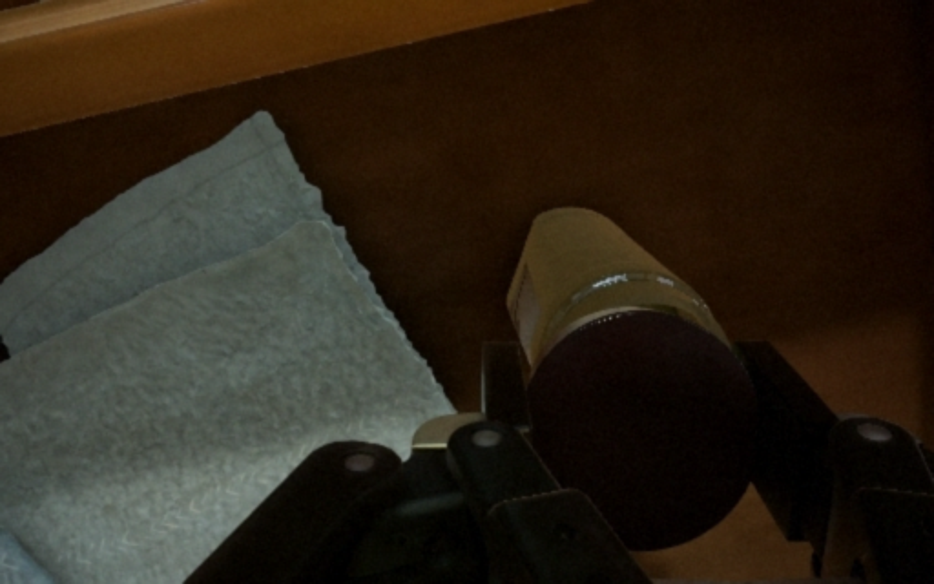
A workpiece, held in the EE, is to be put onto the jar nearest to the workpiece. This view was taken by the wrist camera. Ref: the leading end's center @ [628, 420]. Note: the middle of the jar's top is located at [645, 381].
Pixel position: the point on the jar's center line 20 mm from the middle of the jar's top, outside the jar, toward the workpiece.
[675, 423]
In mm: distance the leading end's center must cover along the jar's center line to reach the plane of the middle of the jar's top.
12.9 mm
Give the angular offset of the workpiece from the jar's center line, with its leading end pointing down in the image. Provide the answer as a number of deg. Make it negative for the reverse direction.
15
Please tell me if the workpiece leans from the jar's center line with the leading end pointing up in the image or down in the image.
Down
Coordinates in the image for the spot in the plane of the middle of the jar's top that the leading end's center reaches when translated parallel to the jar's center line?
[613, 393]
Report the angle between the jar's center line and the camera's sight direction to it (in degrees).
28°
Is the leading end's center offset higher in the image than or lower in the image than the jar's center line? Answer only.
Lower
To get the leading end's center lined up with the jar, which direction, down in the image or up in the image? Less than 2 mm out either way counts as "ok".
Up
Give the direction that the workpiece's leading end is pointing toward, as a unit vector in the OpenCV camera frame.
[0.01, -0.02, 1.00]
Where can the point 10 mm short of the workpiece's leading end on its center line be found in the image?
[639, 429]
